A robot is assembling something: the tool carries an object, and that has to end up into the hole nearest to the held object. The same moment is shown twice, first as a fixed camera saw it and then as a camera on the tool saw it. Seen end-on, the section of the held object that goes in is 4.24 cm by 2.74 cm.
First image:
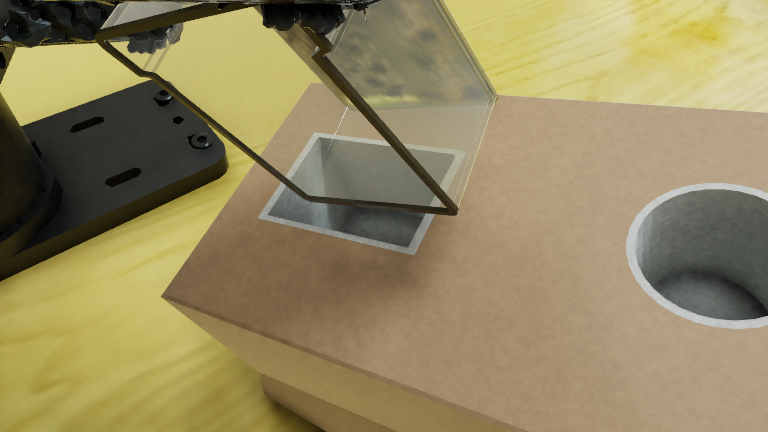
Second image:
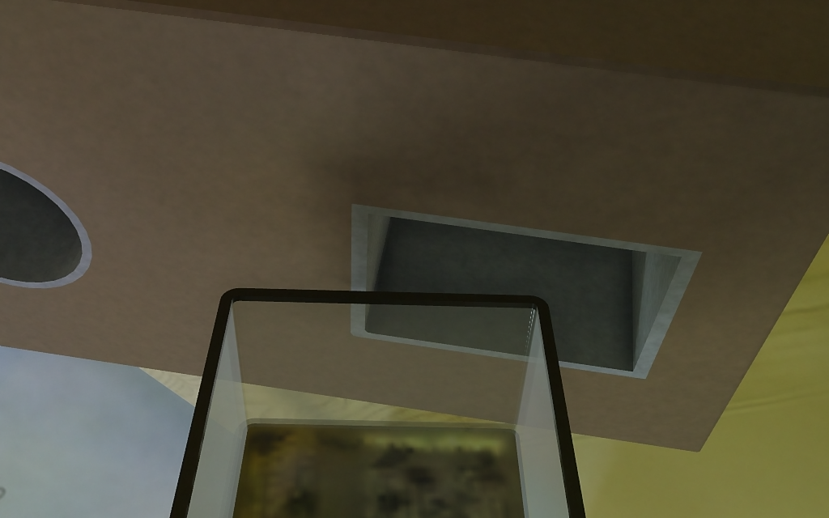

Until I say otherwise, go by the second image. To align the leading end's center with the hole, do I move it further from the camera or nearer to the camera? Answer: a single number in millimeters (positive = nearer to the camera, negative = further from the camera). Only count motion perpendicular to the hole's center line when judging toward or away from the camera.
1.1
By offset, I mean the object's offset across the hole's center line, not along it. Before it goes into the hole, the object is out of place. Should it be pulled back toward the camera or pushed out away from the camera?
Pulled back
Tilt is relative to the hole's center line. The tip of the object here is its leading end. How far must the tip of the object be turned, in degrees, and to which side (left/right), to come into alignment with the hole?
8 degrees, right
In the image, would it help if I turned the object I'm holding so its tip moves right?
Yes
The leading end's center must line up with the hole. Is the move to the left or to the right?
Right
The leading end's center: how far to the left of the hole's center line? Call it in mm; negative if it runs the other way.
16.6
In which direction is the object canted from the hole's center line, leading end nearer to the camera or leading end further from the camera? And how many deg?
10° further
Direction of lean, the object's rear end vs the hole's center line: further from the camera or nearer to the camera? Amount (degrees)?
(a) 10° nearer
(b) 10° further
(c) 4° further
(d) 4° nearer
a
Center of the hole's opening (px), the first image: [358, 185]
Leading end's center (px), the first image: [399, 155]
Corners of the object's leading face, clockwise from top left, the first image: [351, 107], [502, 101], [462, 218], [309, 202]
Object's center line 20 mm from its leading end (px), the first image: [349, 99]
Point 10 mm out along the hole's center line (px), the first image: [343, 159]
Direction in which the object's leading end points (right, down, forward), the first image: [0.51, 0.46, 0.73]
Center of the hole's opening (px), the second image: [508, 298]
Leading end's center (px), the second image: [381, 361]
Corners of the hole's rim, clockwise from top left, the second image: [364, 213], [681, 256], [634, 371], [365, 332]
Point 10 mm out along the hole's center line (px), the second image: [502, 353]
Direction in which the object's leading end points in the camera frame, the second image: [-0.01, -0.65, 0.76]
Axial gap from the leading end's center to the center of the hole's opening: 13.8 mm
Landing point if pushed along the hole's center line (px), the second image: [397, 285]
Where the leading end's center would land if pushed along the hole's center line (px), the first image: [416, 193]
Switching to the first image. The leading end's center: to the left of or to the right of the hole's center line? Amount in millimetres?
11.9 mm right
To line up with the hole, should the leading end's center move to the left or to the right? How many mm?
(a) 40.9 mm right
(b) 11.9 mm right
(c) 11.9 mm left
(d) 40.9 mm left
c
